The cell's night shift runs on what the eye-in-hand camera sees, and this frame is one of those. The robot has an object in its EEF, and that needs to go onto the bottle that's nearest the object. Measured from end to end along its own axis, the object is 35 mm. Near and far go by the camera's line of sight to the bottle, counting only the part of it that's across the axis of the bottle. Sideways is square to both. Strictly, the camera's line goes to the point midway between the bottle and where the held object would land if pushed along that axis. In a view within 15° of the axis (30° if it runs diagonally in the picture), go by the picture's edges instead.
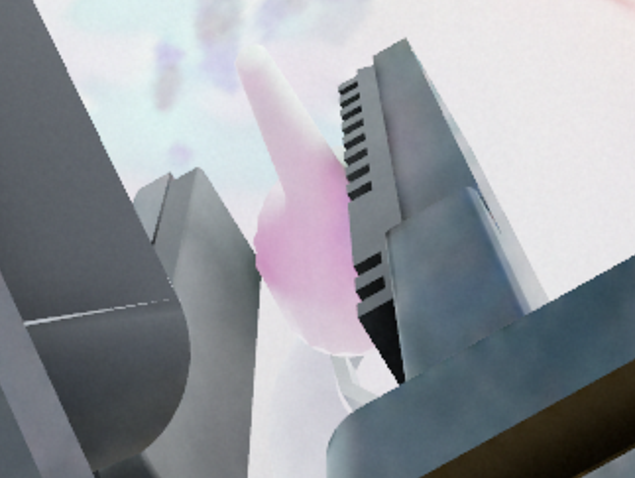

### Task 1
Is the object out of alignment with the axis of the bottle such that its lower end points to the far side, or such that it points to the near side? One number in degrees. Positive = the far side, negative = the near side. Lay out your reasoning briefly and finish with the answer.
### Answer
Lower end at (363, 279)
30 mm back along its center line: (263, 93)
If it were straight, that would be at (283, 123)
The difference has a component of 38.3 px to the far side
At about 10.41 px/mm, that's 38.3 / 10.41 = 3.7 mm
Its top leans asin(3.7 / 30) = 7° that way, so its lower end points to the near side
Final answer: -7
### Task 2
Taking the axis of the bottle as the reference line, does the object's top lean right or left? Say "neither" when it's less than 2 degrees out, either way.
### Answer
neither
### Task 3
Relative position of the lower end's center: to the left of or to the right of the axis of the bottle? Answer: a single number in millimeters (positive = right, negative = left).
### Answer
0.9
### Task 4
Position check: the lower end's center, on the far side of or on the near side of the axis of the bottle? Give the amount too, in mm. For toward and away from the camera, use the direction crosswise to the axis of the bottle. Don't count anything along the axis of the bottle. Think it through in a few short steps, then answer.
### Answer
Lower end at (363, 279), bottle at (390, 350)
Gap along the axis ≈ 13.2 mm
Pushed straight on, it lands at (390, 333)
Its miss has a component of 15.2 px to the far side
Scale that way ≈ 9.31 px/mm
Offset = 15.2 / 9.31 = 1.6 mm
Final answer: Far side, 1.6 mm
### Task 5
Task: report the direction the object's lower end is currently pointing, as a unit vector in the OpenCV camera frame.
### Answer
[0.28, 0.65, 0.70]
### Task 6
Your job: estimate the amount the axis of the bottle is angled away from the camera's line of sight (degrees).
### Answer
24 degrees
